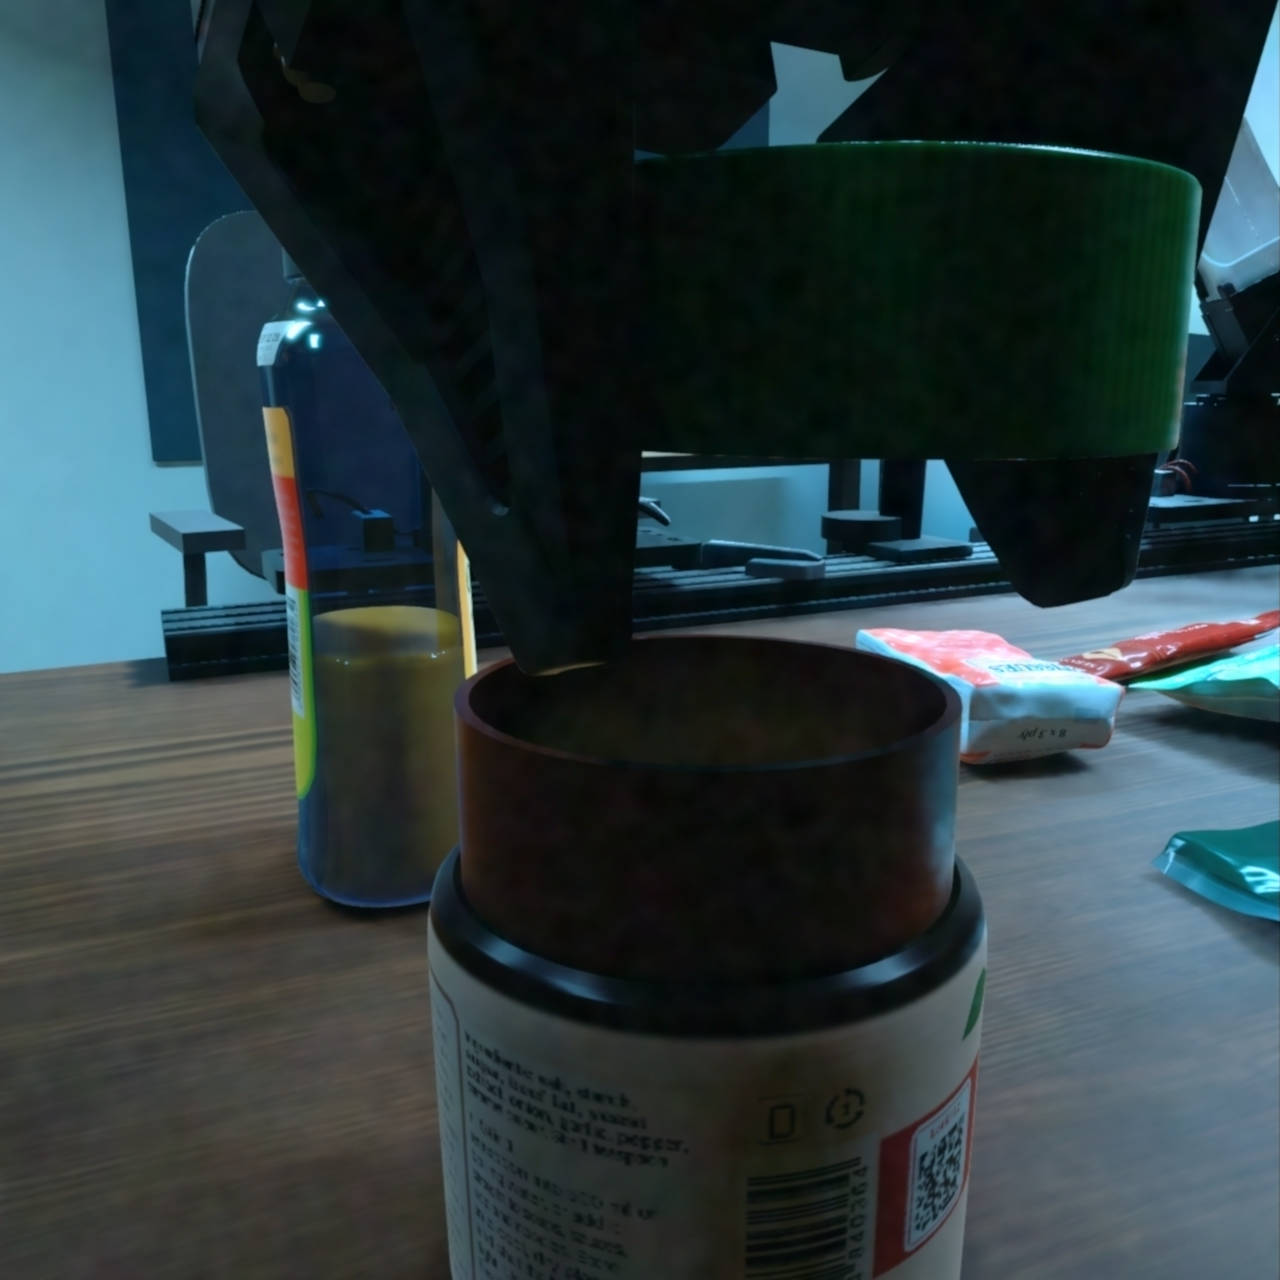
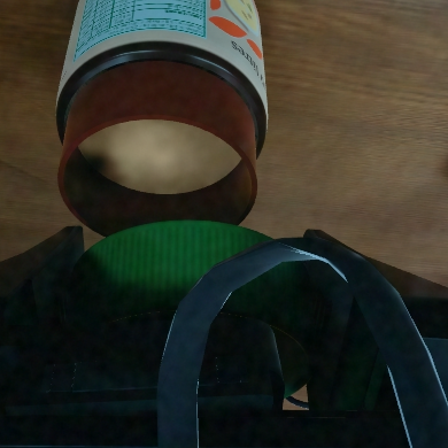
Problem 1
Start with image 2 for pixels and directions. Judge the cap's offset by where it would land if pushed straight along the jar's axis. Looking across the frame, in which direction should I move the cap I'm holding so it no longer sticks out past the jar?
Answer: To the left.
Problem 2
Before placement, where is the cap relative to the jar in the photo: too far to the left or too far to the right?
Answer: It's too far to the right.
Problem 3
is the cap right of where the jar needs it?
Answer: yes
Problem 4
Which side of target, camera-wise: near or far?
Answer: Far.
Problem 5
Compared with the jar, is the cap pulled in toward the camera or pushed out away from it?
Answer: Pushed out
